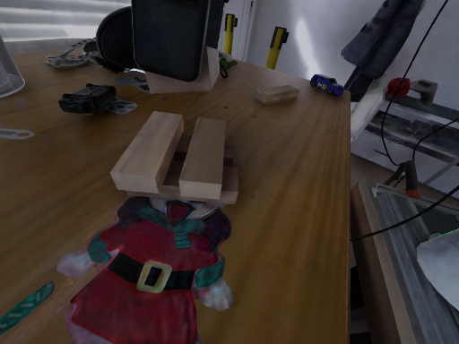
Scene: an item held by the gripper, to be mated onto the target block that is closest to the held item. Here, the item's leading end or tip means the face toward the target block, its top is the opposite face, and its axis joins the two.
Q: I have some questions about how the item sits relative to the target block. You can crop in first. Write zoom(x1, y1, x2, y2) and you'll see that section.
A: zoom(90, 30, 290, 230)
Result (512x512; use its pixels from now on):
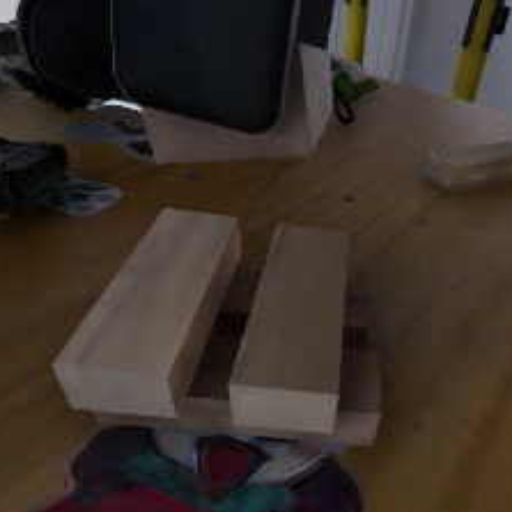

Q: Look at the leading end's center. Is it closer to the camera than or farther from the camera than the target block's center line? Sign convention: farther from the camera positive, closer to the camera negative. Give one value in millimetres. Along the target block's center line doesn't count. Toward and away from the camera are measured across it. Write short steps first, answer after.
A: Leading end at [271, 130], target block at [301, 291]
Gap along the axis ≈ 40.1 mm
Pushed straight on, it lands at [272, 279]
Its miss has a component of 10.9 px farther from the camera
Scale that way ≈ 2.05 px/mm
Offset = 10.9 / 2.05 = 5.3 mm
Final answer: 5.3

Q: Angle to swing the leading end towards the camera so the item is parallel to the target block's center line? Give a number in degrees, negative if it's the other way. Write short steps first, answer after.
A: If it were straight, the item would be seen about 72° from end-on
It's seen about 84° from end-on
Its top leans 84 - 72 = 12° farther from the camera, so its leading end points closer to the camera
Final answer: -12

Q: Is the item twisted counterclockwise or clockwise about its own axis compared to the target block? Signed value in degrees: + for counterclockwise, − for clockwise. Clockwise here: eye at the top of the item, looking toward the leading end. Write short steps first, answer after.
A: Across its leading end, its midline runs from [217, 133] to [326, 126]
Matched to the target block, that would run from [218, 133] to [326, 126]
So it's rolled about 0°
Final answer: 0

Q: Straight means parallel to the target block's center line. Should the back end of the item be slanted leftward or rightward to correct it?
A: It should be slanted rightward.

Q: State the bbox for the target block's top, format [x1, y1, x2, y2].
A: [226, 222, 350, 396]

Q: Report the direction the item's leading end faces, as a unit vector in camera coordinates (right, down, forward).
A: [0.05, 0.83, 0.56]

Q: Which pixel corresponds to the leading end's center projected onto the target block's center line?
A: [310, 142]
